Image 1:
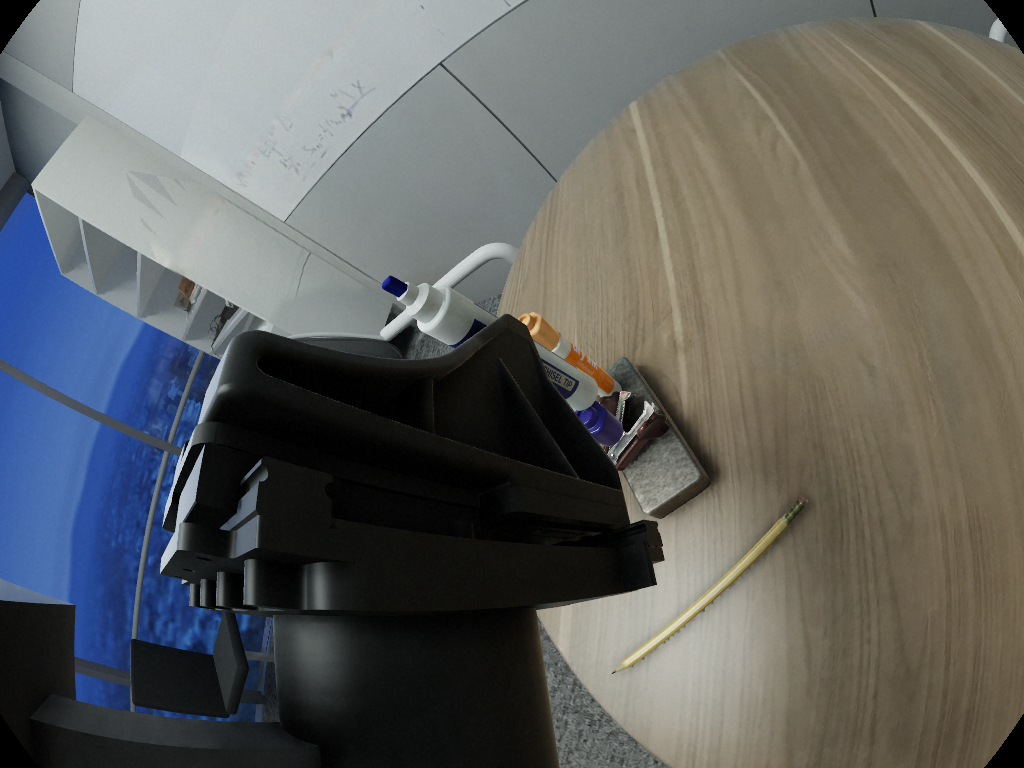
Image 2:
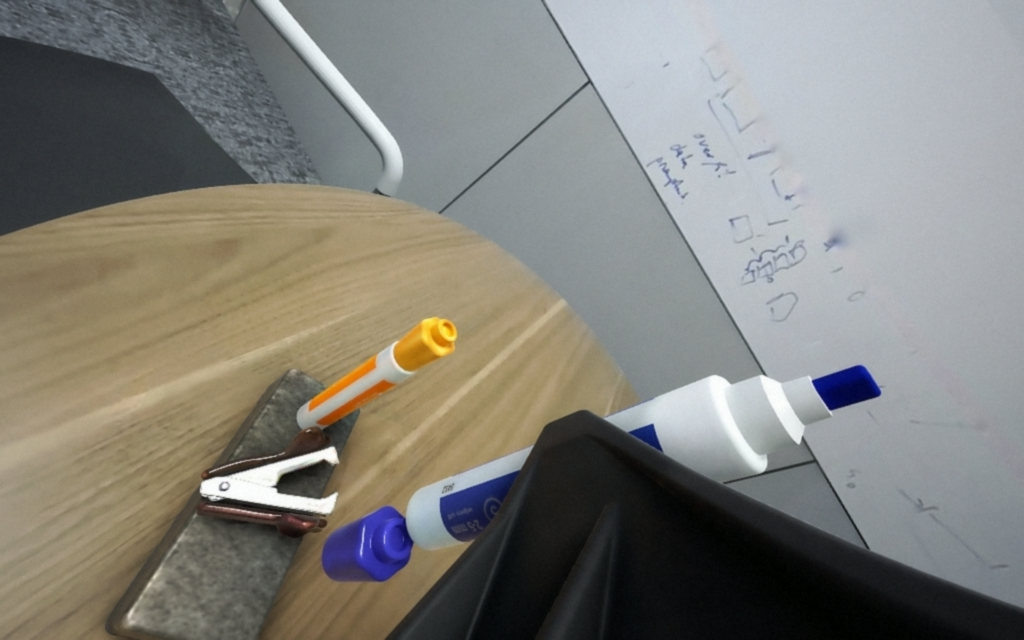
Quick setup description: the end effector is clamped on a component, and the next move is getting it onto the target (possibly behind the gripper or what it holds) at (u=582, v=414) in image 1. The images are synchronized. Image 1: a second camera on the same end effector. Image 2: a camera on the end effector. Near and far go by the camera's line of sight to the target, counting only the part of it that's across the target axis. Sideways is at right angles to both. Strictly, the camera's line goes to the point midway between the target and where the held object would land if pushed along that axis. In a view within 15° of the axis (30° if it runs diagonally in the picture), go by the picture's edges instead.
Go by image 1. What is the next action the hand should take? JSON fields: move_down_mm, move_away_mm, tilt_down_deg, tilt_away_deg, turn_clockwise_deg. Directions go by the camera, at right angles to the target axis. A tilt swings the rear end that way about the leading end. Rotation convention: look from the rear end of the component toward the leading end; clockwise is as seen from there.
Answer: {"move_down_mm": 8.4, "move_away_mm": -4.4, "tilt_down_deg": -4, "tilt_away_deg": 1, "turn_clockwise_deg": 0}

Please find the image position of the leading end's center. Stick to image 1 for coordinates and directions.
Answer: (582, 393)

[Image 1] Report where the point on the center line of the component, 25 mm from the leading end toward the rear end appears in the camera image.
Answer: (551, 375)

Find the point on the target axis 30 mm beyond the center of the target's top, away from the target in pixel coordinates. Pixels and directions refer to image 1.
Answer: (546, 391)

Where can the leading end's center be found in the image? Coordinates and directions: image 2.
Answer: (430, 517)

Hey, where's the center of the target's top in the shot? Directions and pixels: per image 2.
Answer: (399, 537)

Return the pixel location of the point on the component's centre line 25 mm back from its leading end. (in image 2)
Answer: (486, 499)

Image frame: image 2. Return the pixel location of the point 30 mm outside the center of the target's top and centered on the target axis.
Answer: (473, 516)

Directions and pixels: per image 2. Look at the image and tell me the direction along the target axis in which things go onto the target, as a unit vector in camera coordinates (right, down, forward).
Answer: [-0.75, 0.44, 0.50]

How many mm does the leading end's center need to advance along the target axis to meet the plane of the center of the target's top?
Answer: 3.6 mm

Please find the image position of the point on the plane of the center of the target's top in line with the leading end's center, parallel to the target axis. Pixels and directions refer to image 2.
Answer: (422, 519)

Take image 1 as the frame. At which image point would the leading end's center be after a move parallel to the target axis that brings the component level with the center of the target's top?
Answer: (586, 396)
